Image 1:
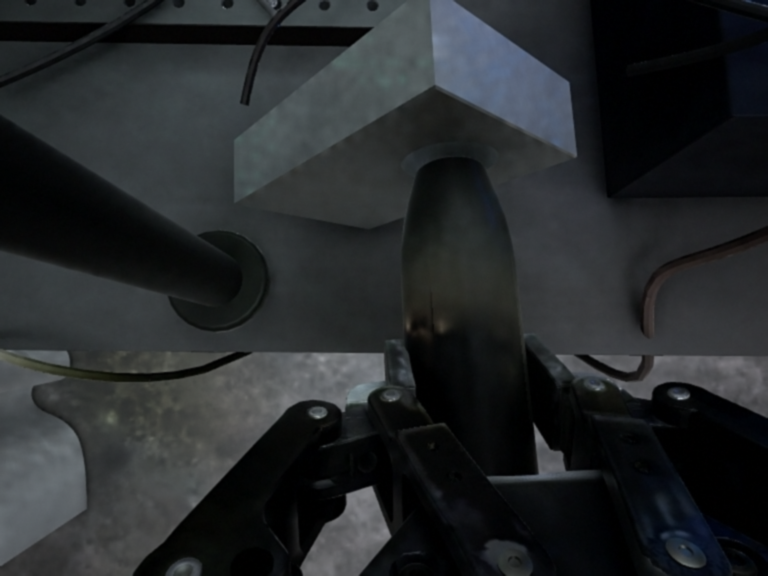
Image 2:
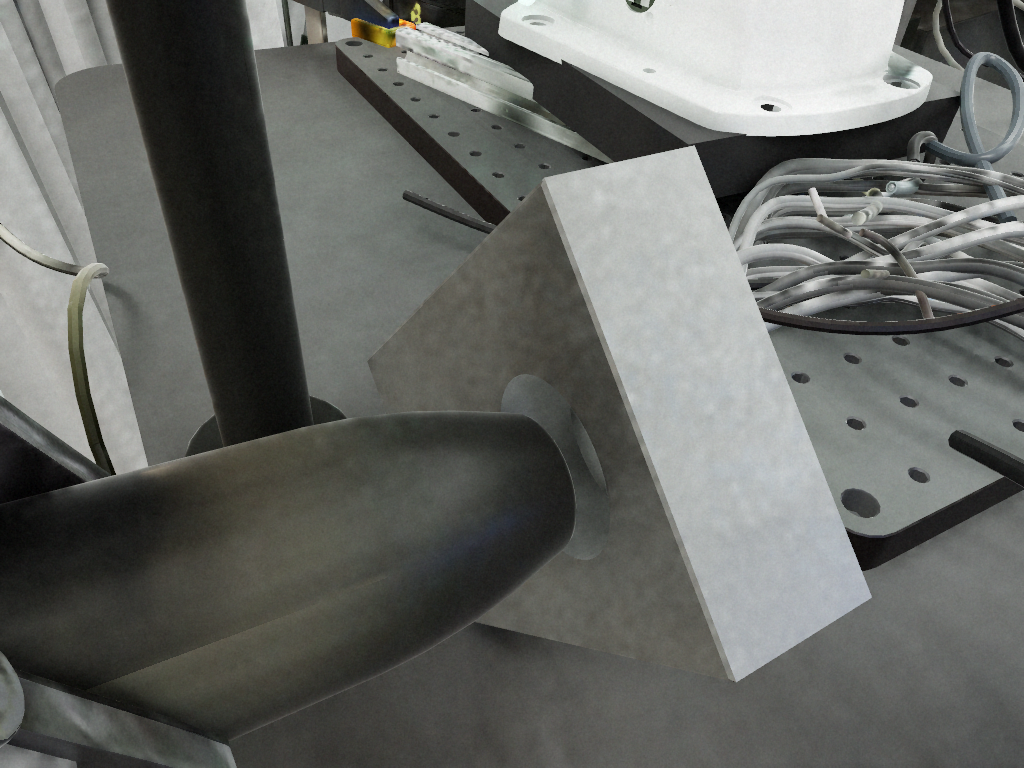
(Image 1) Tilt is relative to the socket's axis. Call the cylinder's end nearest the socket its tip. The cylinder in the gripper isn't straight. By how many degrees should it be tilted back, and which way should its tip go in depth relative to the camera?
5°, tip toward the camera
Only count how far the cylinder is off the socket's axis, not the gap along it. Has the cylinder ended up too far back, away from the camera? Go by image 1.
Yes
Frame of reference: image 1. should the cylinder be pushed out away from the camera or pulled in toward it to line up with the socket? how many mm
pulled in toward the camera, 2.0 mm
